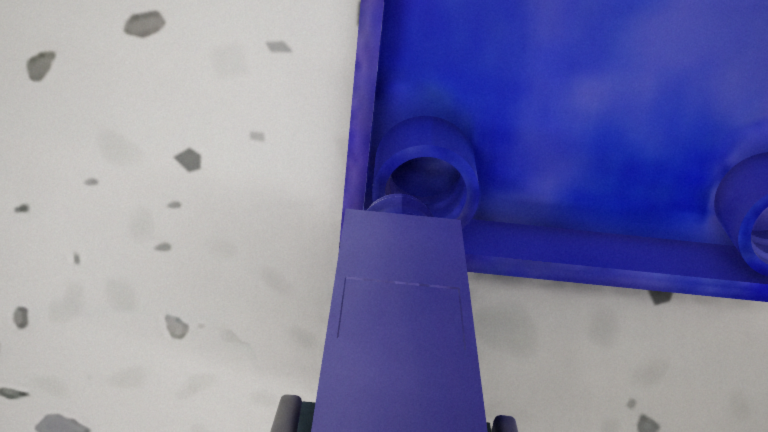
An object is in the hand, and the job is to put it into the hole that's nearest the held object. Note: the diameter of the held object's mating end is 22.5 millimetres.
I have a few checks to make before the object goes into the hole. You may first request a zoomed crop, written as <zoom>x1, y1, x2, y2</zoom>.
<zoom>240, 40, 610, 410</zoom>
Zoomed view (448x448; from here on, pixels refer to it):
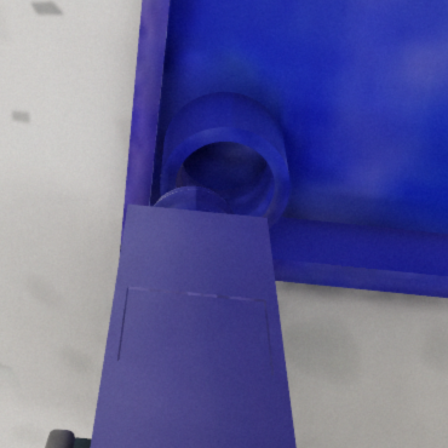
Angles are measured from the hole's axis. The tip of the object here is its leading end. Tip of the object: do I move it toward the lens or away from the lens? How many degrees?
Toward the lens, 2.2°
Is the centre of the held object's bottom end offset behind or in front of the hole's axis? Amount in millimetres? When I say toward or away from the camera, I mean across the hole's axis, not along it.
behind, 2.1 mm
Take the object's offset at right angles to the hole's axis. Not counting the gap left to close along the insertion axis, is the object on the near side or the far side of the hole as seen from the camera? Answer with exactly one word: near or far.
far
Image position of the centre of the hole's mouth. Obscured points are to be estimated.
x=224, y=187
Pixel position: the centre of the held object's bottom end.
x=191, y=224
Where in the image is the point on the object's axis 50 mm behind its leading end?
x=189, y=329
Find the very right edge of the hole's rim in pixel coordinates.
x=275, y=187
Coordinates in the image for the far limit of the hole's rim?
x=224, y=232
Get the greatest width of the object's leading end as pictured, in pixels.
86 px
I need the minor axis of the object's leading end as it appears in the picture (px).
78 px
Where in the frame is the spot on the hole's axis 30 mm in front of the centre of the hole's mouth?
x=226, y=243
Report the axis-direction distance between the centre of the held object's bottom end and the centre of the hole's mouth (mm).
16.4 mm
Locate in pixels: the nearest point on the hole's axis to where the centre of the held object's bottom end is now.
x=225, y=216
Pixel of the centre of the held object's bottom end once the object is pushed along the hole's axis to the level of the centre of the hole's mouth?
x=192, y=195
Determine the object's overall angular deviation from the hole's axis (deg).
2.2 degrees
